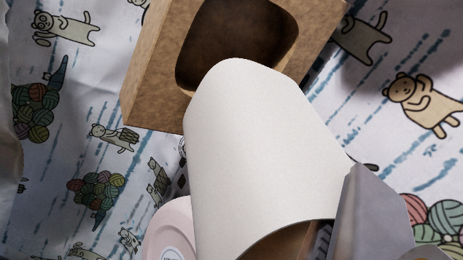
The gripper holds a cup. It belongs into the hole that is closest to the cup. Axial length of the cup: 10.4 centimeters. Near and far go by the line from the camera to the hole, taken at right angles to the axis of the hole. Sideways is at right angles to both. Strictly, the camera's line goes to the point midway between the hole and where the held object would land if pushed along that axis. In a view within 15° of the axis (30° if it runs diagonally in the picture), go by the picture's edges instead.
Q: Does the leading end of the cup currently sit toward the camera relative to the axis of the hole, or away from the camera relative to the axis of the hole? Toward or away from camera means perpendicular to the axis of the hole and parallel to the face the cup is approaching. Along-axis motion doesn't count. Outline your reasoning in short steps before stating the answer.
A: Leading end at x=240, y=108, hole at x=238, y=56
Gap along the axis ≈ 7.9 mm
Pushed straight in, it lands at x=236, y=101
Its miss has a component of 34.4 px away from the camera
Scale that way ≈ 1.3 px/mm
Offset = 34.4 / 1.3 = 26.5 mm
Answer: Away
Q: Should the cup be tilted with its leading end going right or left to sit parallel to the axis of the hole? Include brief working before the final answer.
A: Leading end at x=240, y=108
50 mm back along its center line: x=262, y=167
If it were straight, that would be at x=276, y=162
The difference has a component of 13.8 px left
At about 1.94 px/mm, that's 13.8 / 1.94 = 7.1 mm
Its back end leans asin(7.1 / 50) = 8° that way, so its leading end points right
Answer: Left
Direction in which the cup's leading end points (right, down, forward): [-0.21, -0.66, 0.72]
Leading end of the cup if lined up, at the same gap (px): x=243, y=62
